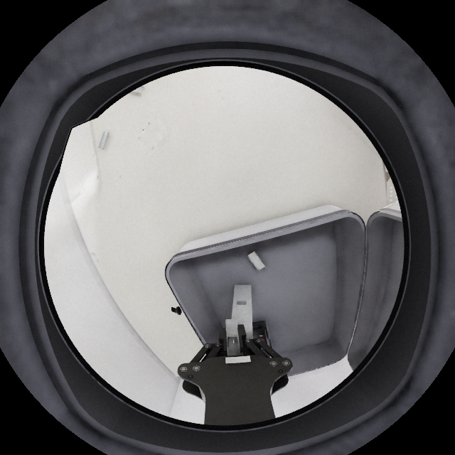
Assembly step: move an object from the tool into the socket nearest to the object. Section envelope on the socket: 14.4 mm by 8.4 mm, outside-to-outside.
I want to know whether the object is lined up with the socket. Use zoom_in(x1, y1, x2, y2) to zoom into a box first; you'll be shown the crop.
zoom_in(180, 300, 280, 400)
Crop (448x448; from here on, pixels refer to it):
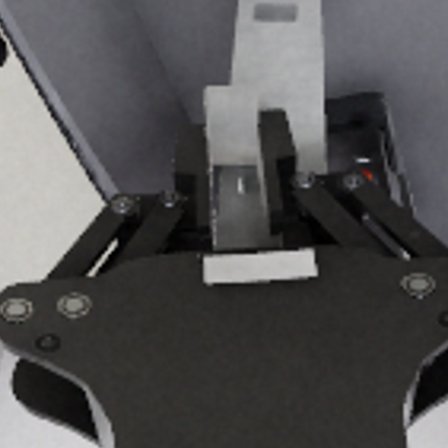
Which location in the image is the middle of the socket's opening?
(267, 180)
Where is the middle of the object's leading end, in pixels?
(234, 172)
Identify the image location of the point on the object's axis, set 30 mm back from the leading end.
(231, 99)
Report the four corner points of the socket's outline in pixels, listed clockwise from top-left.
(241, 167), (296, 168), (295, 193), (239, 192)
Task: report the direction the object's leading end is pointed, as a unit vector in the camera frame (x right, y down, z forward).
[0.04, 0.95, 0.30]
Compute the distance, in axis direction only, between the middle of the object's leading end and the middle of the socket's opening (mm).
1.8 mm
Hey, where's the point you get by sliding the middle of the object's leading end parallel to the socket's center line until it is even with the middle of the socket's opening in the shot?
(234, 176)
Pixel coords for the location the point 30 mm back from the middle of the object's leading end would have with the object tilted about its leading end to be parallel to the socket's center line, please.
(231, 99)
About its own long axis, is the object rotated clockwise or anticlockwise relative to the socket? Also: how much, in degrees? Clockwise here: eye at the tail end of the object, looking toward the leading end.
Anticlockwise, 2°
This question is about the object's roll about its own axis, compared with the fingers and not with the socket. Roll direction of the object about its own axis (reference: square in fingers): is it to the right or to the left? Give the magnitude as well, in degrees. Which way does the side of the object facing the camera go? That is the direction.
Left, 5°
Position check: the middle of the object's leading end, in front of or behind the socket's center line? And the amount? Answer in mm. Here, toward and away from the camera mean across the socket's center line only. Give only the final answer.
Behind, 1.6 mm
